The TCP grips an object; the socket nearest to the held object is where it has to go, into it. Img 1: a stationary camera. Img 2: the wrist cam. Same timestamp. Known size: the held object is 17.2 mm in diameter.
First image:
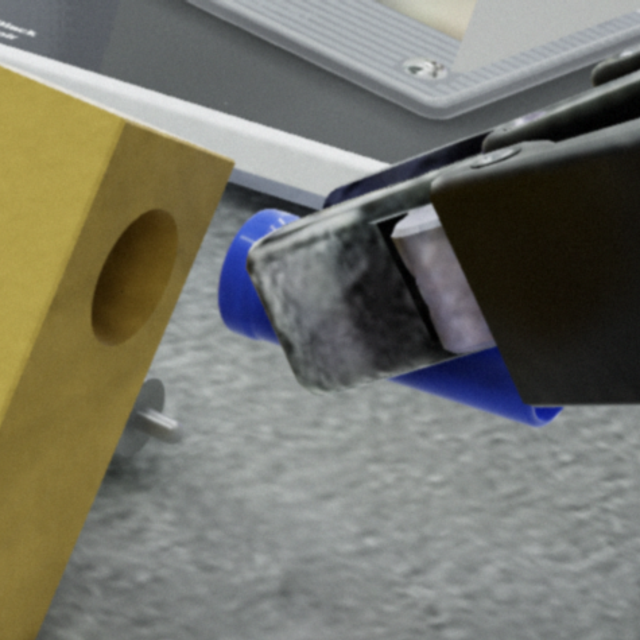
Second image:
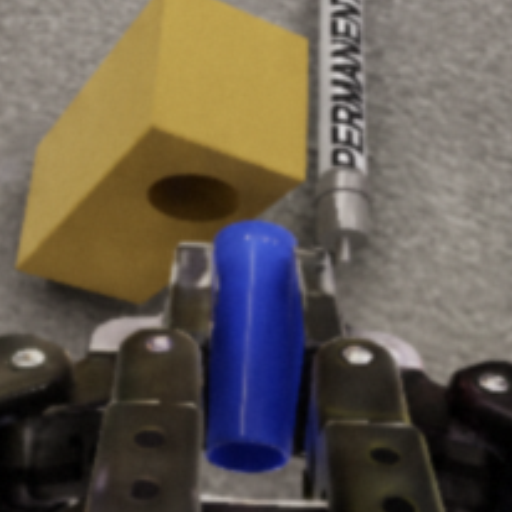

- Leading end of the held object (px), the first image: (249, 269)
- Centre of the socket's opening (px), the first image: (135, 277)
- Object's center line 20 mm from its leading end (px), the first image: (381, 311)
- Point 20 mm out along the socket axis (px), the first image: (262, 336)
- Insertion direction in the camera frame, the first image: [-0.79, -0.40, 0.47]
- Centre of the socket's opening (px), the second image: (194, 198)
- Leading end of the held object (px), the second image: (255, 243)
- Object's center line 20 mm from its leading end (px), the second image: (251, 330)
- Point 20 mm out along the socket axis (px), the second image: (186, 286)
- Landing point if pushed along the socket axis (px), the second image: (257, 202)
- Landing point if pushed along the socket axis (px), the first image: (190, 243)

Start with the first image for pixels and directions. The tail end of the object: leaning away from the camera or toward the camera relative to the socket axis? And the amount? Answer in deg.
Toward, 3 degrees

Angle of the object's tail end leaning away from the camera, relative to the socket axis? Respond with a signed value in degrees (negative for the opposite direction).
-3

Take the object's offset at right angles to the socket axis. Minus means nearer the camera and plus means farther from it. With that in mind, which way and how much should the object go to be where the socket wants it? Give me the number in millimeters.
-10.8 mm

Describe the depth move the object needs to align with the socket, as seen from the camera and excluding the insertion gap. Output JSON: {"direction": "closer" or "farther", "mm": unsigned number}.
{"direction": "closer", "mm": 10.8}

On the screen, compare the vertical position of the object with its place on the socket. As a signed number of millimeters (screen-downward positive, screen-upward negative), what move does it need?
+7.1 mm

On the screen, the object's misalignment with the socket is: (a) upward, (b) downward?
(a) upward

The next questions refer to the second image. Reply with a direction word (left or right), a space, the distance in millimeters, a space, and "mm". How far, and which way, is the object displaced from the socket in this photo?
right 13.0 mm

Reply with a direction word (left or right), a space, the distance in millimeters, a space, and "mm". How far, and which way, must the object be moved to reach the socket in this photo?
left 13.0 mm
